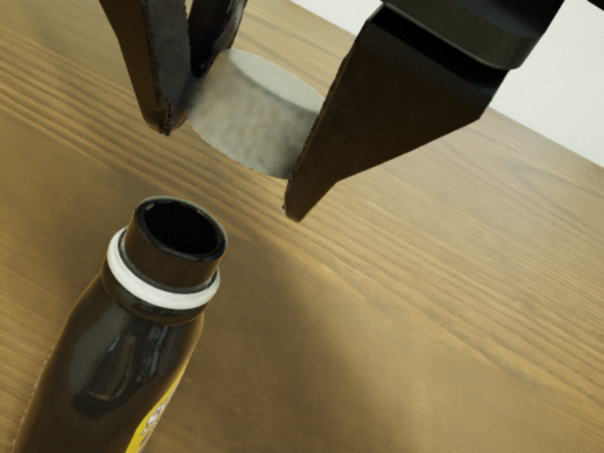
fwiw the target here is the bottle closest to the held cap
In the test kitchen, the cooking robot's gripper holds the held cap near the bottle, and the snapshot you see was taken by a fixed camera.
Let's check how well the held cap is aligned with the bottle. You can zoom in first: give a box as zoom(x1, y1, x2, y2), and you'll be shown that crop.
zoom(30, 40, 360, 370)
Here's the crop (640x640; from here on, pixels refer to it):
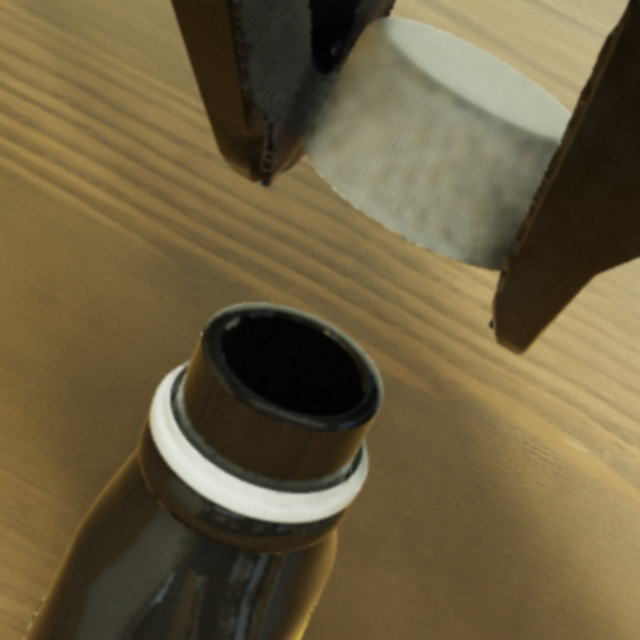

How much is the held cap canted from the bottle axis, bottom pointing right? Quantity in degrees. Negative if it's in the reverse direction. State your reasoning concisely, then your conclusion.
Bottom at [417, 198]
10 mm back along its center line: [458, 125]
If it were straight, that would be at [451, 127]
The difference has a component of 5.6 px right
At about 8.89 px/mm, that's 5.6 / 8.89 = 0.6 mm
Its tail end leans asin(0.6 / 10) = 3° that way, so its bottom points left
Answer: -3

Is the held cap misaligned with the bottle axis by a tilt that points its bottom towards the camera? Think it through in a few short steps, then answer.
If it were straight, the held cap would be seen about 62° from end-on
It's seen about 72° from end-on
Its tail end leans 72 - 62 = 10° away from the camera, so its bottom points towards the camera
Answer: yes

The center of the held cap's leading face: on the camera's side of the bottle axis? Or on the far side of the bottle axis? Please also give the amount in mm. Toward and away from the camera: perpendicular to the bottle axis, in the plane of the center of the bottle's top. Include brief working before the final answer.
Bottom at [417, 198], bottle at [295, 361]
Gap along the axis ≈ 29.6 mm
Pushed straight on, it lands at [328, 385]
Its miss has a component of 7.7 px towards the camera
Scale that way ≈ 4.64 px/mm
Offset = 7.7 / 4.64 = 1.7 mm
Answer: camera's side, 1.7 mm
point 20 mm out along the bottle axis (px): [352, 238]
